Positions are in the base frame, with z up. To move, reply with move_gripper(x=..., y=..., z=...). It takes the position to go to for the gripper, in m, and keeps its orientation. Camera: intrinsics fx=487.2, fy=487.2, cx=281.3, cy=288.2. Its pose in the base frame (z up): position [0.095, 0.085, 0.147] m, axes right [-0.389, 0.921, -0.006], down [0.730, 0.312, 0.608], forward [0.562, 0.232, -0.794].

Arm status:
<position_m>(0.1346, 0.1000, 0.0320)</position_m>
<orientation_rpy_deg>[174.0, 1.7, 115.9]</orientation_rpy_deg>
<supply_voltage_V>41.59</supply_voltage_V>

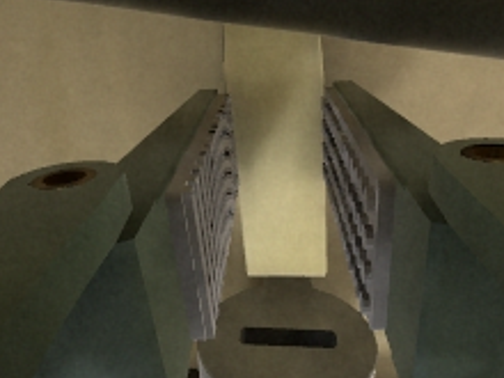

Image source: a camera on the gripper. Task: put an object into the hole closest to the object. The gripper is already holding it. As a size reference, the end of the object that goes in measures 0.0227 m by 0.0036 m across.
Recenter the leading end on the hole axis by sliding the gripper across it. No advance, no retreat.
move_gripper(x=0.1343, y=0.1008, z=0.0488)
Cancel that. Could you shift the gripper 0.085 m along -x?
move_gripper(x=0.0496, y=0.1000, z=0.0320)
